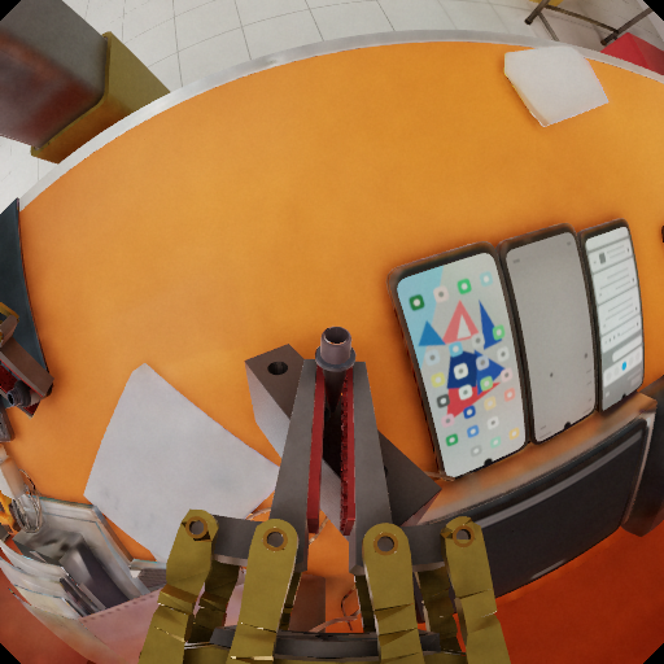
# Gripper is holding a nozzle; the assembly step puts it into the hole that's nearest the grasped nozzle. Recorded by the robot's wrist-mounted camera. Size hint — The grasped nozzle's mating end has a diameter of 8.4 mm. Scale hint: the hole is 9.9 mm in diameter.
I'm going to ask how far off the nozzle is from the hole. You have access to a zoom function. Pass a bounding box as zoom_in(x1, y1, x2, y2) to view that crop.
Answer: zoom_in(270, 340, 400, 470)
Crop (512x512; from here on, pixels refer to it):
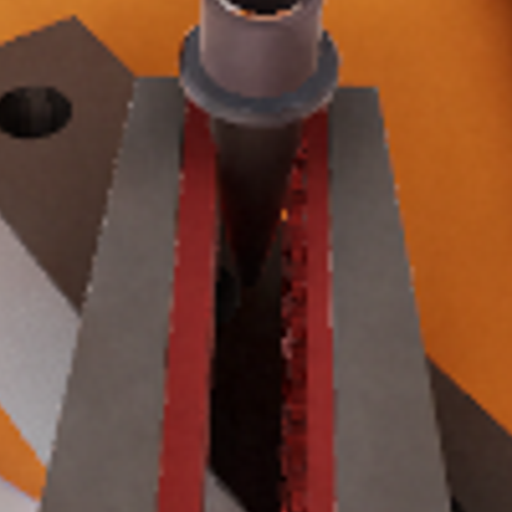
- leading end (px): (248, 278)
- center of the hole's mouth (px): (194, 294)
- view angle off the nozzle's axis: 34°
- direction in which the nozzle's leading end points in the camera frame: [-0.03, 0.74, 0.67]
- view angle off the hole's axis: 40°
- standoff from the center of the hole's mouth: 2.5 mm
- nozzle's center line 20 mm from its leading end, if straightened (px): (257, 138)
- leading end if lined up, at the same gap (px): (194, 278)
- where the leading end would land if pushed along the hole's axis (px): (247, 293)

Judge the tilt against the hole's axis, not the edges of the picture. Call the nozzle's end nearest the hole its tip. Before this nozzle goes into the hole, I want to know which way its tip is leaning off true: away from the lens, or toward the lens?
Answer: Away from the lens

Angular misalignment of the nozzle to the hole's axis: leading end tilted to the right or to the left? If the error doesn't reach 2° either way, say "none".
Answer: none
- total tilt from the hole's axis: 7°
